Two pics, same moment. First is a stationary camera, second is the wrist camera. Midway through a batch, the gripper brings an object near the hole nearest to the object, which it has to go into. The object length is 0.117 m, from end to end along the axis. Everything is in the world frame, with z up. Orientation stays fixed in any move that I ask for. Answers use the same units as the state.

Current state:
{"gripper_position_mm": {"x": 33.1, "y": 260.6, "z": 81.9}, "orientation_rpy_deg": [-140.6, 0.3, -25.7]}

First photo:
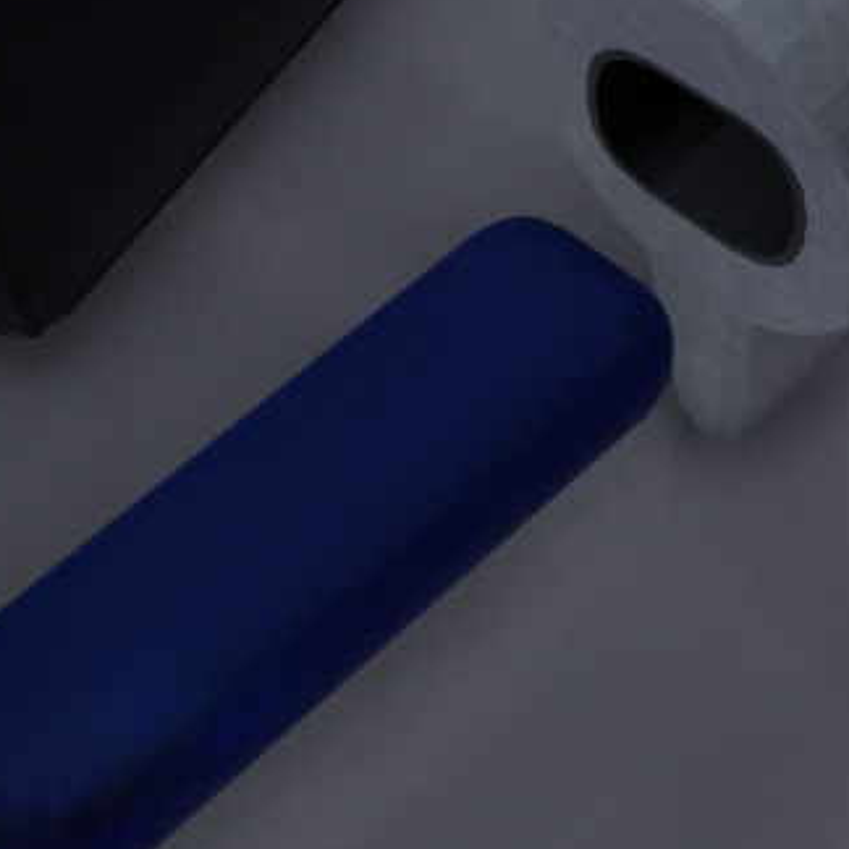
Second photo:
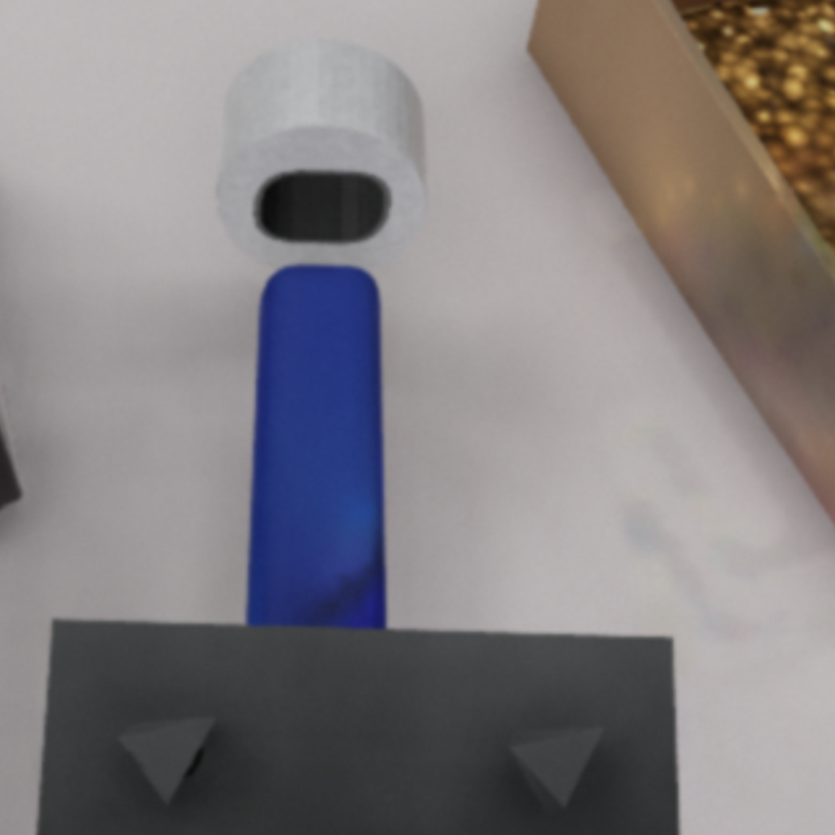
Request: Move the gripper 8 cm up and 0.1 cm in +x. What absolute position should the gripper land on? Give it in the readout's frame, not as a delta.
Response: {"x": 34.1, "y": 260.6, "z": 161.9}
